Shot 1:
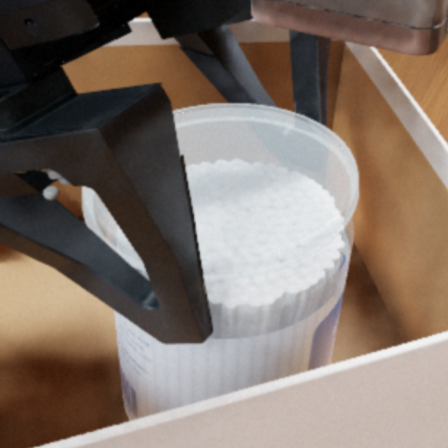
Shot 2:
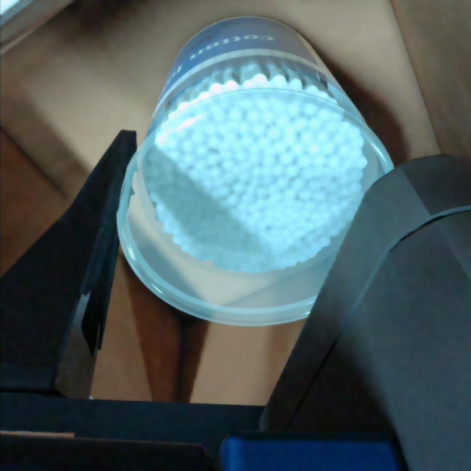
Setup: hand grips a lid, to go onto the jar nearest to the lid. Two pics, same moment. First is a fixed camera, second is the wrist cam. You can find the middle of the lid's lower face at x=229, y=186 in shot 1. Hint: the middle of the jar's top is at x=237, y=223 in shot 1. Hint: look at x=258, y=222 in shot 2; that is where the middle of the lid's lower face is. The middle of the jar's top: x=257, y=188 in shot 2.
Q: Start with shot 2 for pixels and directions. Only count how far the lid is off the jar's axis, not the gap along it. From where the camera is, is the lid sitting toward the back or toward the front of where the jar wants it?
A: back

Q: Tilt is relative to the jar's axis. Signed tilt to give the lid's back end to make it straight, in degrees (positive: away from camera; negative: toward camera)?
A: -4°

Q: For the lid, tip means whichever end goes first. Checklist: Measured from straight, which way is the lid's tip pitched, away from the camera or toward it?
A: The tip is pitched 4° toward the camera.
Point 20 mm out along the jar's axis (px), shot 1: x=240, y=176
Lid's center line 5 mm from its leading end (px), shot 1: x=228, y=174
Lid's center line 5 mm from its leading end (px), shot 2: x=259, y=233
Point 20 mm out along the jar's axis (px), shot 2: x=261, y=223
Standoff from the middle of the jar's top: 15 mm
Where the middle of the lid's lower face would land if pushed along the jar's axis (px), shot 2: x=255, y=197
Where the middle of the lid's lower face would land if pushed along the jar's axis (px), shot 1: x=227, y=220
